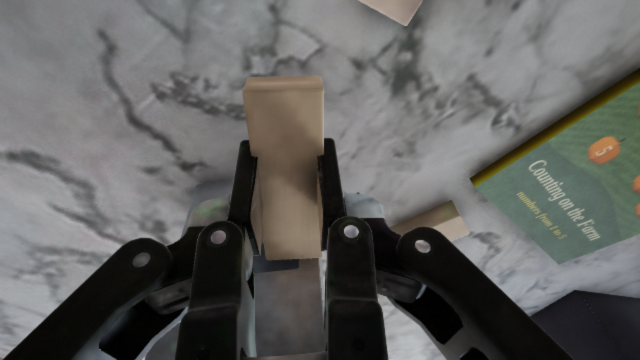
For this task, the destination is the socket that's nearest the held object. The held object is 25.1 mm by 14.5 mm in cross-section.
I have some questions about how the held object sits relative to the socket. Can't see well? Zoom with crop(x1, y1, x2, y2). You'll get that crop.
crop(110, 40, 430, 360)
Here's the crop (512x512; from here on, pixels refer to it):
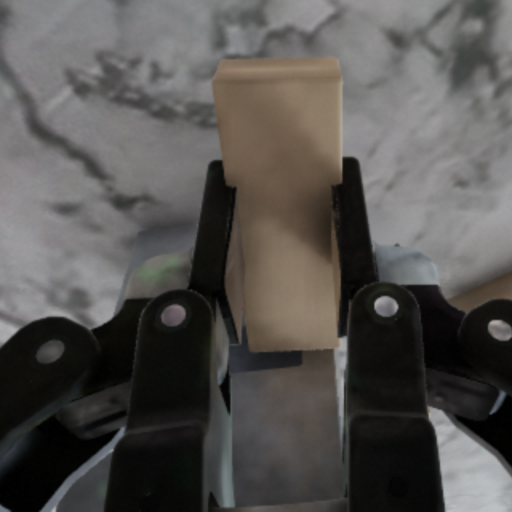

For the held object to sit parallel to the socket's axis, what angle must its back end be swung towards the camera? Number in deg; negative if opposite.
7.5

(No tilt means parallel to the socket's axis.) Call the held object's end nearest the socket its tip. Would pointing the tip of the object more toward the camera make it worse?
Yes

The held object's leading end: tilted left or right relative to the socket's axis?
Left

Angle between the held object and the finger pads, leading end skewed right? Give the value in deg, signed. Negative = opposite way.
0.7
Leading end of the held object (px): (295, 332)
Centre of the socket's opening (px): (256, 346)
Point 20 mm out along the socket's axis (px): (242, 304)
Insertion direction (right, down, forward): [0.08, 0.72, 0.69]
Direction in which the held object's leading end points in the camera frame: [0.00, 0.83, 0.56]
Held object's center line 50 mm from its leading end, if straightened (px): (264, 199)
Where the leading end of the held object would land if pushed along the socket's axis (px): (298, 341)
